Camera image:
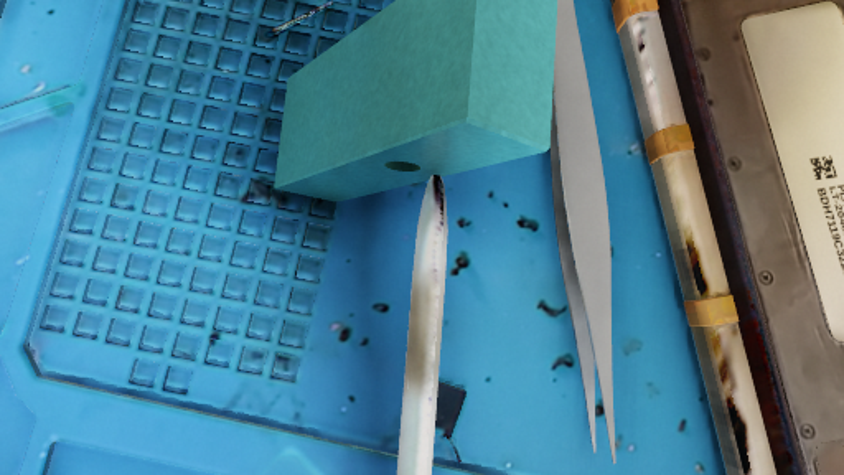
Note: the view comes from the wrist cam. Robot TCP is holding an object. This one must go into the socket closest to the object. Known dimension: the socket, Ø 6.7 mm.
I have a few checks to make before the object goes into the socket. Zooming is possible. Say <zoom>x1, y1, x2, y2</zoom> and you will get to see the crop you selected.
<zoom>340, 120, 530, 310</zoom>
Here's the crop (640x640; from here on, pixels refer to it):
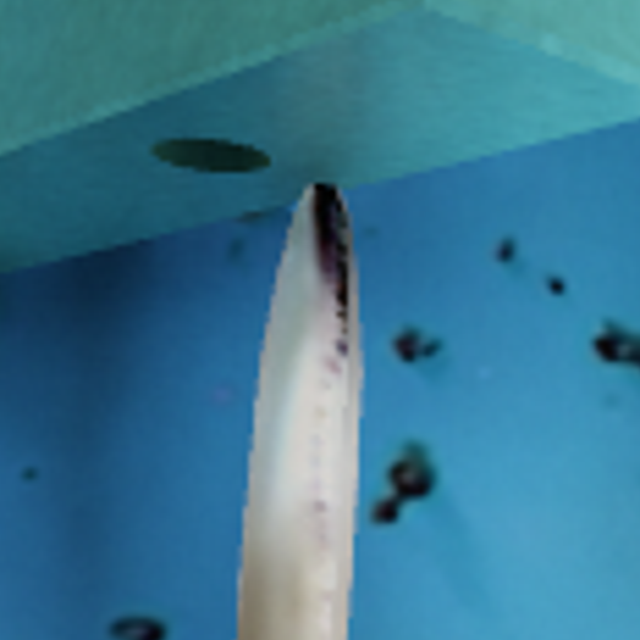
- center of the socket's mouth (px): [210, 156]
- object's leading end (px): [324, 188]
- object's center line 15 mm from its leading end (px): [304, 453]
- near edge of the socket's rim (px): [210, 139]
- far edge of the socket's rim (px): [211, 172]
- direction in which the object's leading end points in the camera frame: [0.08, -0.99, 0.14]

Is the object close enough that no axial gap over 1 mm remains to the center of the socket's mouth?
yes
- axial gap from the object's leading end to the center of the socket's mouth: 0.4 mm
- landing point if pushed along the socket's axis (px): [324, 181]

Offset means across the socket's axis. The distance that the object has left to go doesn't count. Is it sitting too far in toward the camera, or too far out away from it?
Too far out away from it
